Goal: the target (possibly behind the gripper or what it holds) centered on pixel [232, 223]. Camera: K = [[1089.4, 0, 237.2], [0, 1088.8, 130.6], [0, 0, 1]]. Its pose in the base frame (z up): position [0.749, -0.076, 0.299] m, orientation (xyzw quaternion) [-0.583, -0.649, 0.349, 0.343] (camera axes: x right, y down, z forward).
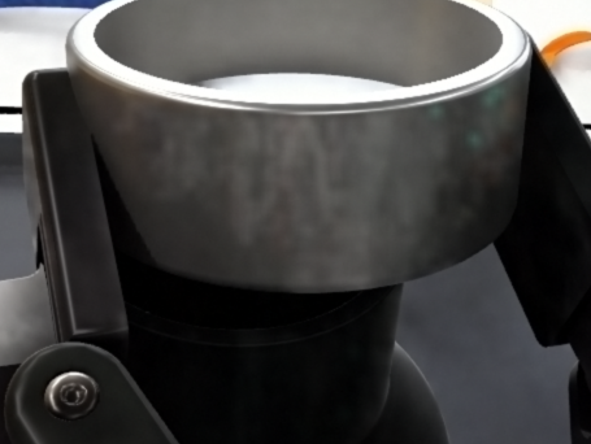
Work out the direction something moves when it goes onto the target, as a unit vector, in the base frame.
[0.00, 0.00, -1.00]
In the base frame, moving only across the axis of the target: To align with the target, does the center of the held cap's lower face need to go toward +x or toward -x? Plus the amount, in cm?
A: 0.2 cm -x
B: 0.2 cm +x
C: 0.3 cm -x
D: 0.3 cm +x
C
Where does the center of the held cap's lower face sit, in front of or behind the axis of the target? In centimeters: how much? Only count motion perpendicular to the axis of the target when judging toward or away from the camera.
in front, 0.3 cm
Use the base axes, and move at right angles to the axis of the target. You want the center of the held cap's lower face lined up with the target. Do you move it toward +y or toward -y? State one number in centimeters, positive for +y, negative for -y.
-0.8
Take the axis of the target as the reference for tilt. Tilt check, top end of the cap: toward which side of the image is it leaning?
Left
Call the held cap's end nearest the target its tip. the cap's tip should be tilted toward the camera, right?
no
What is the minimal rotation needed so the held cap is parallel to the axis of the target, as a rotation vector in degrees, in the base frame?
[-3, 10, 0]
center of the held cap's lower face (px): [294, 188]
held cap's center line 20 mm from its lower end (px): [296, 41]
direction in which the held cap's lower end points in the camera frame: [0.00, 0.93, 0.37]
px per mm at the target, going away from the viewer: 4.3
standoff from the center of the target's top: 0.9 cm
